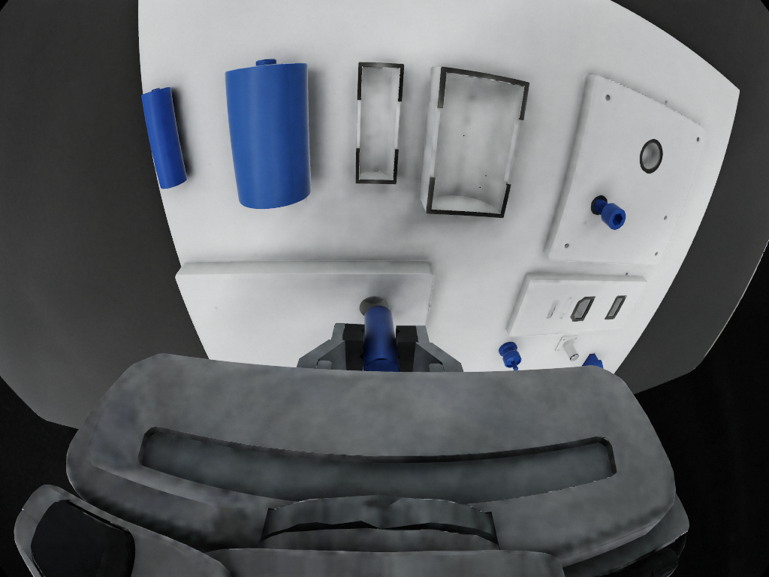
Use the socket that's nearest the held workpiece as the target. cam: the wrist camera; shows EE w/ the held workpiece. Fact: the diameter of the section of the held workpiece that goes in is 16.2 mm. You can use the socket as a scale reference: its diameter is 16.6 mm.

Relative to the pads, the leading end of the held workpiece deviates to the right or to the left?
left
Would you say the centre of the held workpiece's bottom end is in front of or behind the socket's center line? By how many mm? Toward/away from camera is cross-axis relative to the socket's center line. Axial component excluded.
behind, 4.0 mm
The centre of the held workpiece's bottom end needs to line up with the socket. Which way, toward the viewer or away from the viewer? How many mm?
toward, 4.0 mm
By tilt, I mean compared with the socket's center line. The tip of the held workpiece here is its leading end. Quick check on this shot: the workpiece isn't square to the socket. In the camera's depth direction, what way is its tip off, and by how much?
Away from the camera, 13°
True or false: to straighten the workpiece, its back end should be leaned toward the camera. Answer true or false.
false
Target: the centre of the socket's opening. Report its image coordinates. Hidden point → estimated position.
x=374, y=307
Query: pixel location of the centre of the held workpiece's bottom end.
x=378, y=317
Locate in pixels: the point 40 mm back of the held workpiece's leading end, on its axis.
x=380, y=360
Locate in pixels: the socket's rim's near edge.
x=373, y=296
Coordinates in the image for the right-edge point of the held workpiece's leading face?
x=392, y=316
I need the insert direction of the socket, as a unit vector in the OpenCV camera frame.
[-0.06, -0.61, 0.79]
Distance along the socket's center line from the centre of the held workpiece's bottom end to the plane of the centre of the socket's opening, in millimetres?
4.0 mm
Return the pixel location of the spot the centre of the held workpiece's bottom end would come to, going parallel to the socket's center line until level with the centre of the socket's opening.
x=378, y=312
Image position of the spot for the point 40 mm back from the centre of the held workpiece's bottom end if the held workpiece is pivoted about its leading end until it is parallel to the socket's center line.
x=382, y=373
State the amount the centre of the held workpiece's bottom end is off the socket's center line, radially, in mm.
4.5 mm
